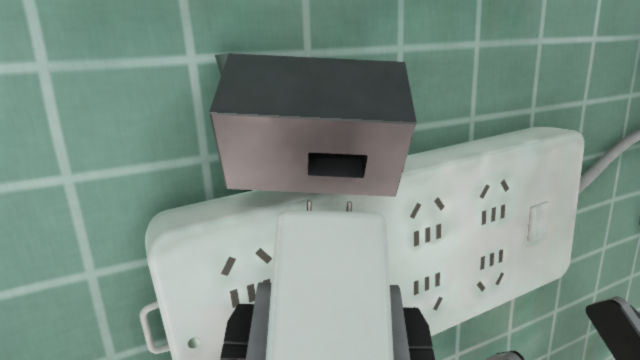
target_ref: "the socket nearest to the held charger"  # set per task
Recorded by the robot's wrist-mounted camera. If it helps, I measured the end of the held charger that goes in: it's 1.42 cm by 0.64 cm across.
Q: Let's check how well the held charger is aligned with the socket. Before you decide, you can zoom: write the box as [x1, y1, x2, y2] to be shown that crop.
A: [180, 70, 470, 360]
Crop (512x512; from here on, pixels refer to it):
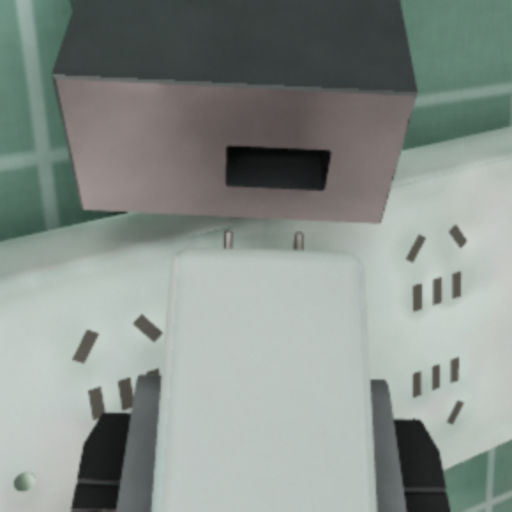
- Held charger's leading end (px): (263, 237)
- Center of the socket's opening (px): (276, 168)
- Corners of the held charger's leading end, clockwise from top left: (224, 229), (303, 231), (300, 244), (225, 242)
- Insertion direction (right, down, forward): [0.03, -0.75, 0.66]
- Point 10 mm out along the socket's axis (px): (276, 211)
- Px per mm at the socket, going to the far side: 3.8
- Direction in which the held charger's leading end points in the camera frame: [0.02, -0.90, 0.44]
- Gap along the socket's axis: 7.5 mm
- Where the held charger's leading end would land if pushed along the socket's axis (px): (264, 205)
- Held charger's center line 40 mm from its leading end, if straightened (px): (258, 453)
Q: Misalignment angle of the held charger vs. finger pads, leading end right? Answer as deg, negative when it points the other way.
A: 0
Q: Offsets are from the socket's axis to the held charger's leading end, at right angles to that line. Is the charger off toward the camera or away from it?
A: away
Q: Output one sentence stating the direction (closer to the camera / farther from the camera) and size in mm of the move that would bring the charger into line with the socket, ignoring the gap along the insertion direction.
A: Move it 10.3 mm closer to the camera.
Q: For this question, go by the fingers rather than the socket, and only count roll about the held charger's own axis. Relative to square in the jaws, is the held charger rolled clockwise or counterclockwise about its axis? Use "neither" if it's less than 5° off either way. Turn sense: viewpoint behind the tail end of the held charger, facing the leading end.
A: neither
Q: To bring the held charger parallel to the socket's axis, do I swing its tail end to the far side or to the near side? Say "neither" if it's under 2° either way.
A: Near side
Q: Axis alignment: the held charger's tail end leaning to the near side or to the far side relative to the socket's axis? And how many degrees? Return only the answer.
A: Far side, 15°
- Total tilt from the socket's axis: 15°
